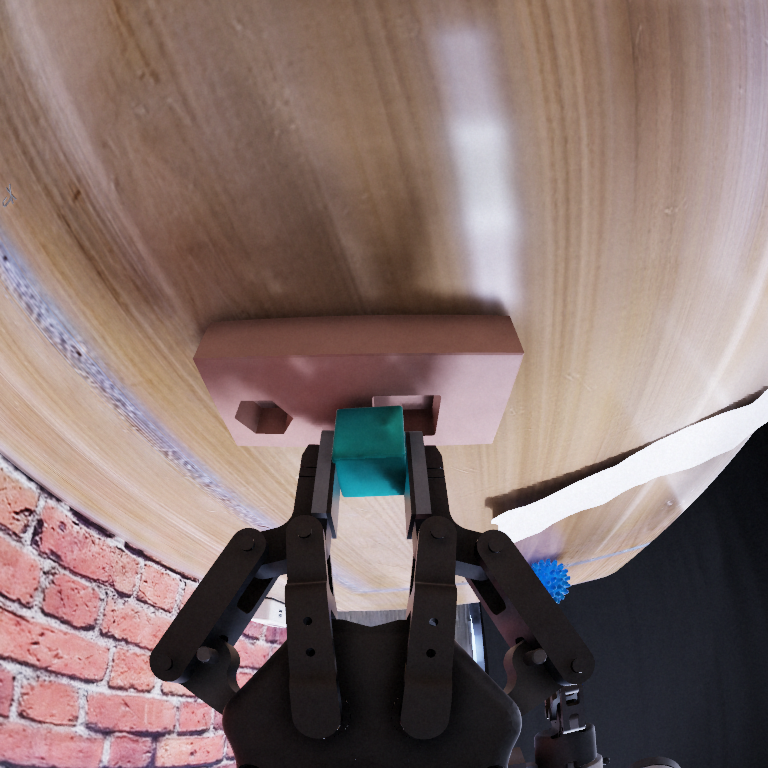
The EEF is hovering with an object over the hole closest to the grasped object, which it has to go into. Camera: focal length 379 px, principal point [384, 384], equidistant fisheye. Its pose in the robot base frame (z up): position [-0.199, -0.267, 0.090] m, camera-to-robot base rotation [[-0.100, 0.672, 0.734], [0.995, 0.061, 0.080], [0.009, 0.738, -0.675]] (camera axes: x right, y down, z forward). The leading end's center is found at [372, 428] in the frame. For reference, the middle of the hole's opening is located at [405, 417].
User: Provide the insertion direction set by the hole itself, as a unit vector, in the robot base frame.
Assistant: [0.00, 0.00, -1.00]
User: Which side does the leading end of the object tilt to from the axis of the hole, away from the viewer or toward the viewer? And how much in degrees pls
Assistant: Away, 6°
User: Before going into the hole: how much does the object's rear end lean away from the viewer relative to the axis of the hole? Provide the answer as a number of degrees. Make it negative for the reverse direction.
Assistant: -6
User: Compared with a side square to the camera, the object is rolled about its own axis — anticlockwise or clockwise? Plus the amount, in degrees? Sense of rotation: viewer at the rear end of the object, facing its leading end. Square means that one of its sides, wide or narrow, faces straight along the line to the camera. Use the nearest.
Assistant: Anticlockwise, 6°
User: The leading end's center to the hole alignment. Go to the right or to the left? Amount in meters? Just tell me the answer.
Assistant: Right, 0.014 m
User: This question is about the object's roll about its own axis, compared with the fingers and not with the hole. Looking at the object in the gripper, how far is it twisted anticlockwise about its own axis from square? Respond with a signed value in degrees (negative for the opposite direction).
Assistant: 5
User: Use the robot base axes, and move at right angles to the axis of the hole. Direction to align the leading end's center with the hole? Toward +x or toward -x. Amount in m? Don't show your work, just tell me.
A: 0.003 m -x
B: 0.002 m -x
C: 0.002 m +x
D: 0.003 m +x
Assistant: A
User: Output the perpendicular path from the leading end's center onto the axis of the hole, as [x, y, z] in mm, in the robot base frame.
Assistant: [-3.5, 13.9, 0.0]
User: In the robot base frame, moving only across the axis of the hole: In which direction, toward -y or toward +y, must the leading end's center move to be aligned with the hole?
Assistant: +y
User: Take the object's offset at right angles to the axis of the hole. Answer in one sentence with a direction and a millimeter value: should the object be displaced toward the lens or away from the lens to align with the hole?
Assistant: It should be displaced 2 mm toward the lens.
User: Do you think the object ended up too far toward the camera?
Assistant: No
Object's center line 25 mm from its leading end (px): [371, 477]
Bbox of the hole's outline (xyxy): [371, 395, 441, 436]
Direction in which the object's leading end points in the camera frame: [-0.01, -0.66, 0.75]
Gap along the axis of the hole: 0.004 m
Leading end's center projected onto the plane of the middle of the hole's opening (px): [372, 420]
